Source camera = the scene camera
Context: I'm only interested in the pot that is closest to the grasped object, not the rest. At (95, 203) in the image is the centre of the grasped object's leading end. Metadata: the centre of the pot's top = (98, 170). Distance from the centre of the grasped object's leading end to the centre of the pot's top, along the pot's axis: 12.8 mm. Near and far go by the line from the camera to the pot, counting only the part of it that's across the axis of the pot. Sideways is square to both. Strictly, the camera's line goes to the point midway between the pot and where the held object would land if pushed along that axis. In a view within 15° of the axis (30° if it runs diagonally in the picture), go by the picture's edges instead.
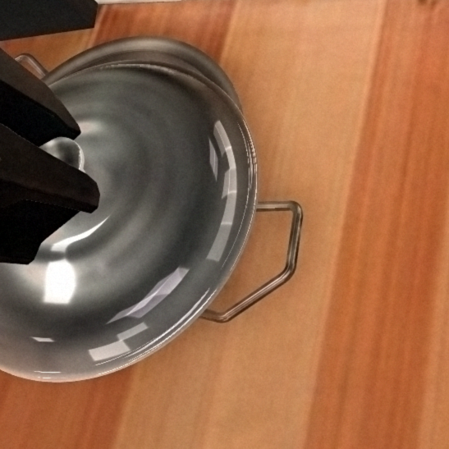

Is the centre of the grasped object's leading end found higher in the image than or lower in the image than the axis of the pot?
lower

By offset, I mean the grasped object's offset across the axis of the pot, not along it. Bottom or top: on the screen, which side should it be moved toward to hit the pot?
top

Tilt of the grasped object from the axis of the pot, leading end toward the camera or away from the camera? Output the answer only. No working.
away

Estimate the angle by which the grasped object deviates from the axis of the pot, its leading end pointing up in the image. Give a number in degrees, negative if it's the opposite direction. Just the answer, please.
-6

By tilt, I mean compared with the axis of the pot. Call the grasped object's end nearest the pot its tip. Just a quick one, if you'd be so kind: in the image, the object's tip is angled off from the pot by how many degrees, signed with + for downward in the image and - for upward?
+6°

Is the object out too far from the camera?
No

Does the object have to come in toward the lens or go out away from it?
out
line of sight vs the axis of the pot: 43°
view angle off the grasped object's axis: 39°
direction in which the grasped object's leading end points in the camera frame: [0.23, 0.48, 0.84]
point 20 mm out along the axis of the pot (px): (56, 143)
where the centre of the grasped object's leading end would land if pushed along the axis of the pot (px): (121, 219)
